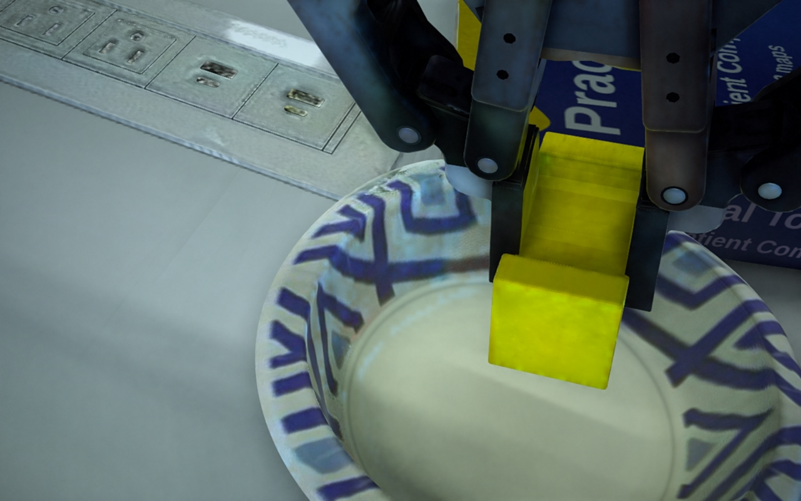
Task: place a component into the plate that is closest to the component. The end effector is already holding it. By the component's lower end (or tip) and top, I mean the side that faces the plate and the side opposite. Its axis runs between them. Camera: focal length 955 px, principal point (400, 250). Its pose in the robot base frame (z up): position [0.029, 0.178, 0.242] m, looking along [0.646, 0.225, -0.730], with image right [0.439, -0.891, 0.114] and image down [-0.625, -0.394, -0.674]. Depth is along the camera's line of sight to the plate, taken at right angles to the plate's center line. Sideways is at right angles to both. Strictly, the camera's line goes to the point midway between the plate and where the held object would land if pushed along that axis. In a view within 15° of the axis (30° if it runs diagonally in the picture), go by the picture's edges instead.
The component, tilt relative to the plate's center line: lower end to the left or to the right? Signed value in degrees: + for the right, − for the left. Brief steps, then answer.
Lower end at (568, 293)
20 mm back along its center line: (576, 237)
If it were straight, that would be at (588, 241)
The difference has a component of 12.3 px to the left
At about 4.1 px/mm, that's 12.3 / 4.1 = 3.0 mm
Its top leans asin(3.0 / 20) = 9° that way, so its lower end points to the right
=> 9

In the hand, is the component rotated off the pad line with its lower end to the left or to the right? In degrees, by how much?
1° left

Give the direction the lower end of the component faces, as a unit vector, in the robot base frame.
[-0.01, -0.15, -0.99]

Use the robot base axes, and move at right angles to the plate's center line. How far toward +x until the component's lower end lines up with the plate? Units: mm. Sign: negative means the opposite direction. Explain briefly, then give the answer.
Move to the right ≈ -2.8 mm, along [0.08, -1.00, 0.00]
Move away from the viewer ≈ -4.7 mm, along [1.00, 0.08, 0.00]
x: -2.8 × 0.08 + -4.7 × 1.0 = -4.9 mm
=> -4.9

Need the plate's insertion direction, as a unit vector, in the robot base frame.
[0.00, 0.00, -1.00]

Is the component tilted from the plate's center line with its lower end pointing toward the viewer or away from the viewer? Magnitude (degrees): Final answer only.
1° toward

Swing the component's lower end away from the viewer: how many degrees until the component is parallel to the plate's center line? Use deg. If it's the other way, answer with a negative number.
1

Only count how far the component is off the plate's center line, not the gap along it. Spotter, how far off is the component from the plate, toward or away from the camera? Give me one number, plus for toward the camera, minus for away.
-4.7 mm

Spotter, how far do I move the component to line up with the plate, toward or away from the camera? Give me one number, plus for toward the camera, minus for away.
+4.7 mm

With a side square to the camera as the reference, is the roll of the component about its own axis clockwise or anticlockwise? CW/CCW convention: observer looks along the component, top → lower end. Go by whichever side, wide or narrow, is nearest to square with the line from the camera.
Clockwise

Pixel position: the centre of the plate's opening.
(539, 341)

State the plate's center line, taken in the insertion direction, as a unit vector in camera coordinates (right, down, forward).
[-0.11, 0.67, 0.73]

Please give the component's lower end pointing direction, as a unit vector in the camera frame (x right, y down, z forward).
[0.02, 0.73, 0.68]

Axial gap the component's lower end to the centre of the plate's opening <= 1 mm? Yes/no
No

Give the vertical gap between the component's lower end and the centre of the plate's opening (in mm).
16.8

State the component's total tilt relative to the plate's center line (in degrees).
9
